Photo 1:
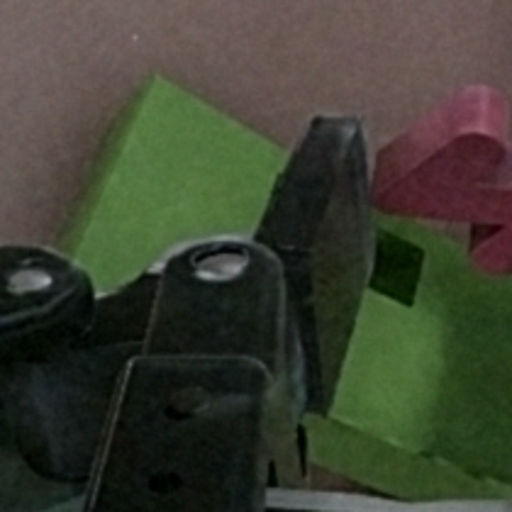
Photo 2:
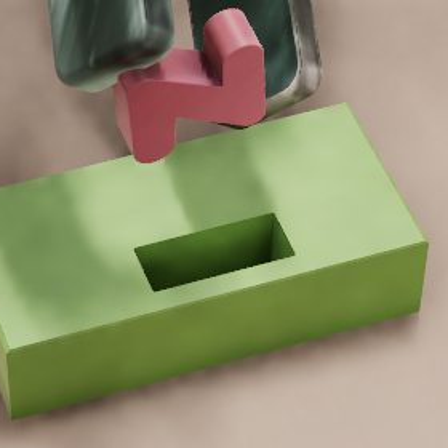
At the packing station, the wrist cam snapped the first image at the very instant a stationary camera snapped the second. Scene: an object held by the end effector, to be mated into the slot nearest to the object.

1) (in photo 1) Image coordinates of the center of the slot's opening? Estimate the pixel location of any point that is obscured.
(344, 241)
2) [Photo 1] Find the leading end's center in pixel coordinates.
(433, 222)
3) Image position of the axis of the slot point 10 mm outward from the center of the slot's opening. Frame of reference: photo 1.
(377, 217)
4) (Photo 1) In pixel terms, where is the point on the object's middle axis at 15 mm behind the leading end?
(506, 171)
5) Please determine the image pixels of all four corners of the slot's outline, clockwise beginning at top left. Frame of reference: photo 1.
(278, 171), (425, 250), (412, 309), (258, 229)
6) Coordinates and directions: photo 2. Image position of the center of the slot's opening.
(214, 251)
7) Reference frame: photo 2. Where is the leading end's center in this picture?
(191, 128)
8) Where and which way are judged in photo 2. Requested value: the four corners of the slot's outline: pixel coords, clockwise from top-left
(132, 248), (273, 212), (296, 255), (153, 292)
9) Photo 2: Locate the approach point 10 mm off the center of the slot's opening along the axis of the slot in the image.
(215, 212)
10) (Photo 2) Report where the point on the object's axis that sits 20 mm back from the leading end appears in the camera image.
(187, 53)
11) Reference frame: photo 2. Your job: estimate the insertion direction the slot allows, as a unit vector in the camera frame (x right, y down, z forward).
[0.01, 0.63, 0.77]
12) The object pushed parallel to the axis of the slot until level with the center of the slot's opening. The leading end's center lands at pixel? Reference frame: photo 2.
(190, 228)
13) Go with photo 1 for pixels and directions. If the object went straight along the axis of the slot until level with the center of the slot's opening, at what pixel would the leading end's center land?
(346, 283)
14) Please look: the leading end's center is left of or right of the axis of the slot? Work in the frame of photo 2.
Left
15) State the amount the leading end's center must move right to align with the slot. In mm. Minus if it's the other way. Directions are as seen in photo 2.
4.4
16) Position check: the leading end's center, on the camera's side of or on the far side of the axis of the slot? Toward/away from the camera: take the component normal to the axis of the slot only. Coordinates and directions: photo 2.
Far side
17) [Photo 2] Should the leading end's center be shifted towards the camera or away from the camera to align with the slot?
Towards
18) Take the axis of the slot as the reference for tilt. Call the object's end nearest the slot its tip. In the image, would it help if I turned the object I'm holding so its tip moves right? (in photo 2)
No
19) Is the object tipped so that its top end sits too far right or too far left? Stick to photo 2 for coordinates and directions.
left
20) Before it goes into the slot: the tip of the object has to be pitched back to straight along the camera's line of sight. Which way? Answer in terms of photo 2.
Toward the lens
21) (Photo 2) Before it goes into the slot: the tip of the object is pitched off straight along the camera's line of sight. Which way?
Away from the lens
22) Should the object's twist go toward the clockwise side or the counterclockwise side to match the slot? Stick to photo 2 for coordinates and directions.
clockwise
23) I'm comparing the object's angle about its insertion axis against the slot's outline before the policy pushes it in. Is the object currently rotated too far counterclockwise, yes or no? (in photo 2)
Yes.
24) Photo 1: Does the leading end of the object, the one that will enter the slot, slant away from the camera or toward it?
toward
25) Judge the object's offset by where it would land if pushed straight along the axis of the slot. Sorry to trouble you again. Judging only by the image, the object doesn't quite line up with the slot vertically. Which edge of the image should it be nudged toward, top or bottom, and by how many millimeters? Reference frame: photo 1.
Top, 5.3 mm
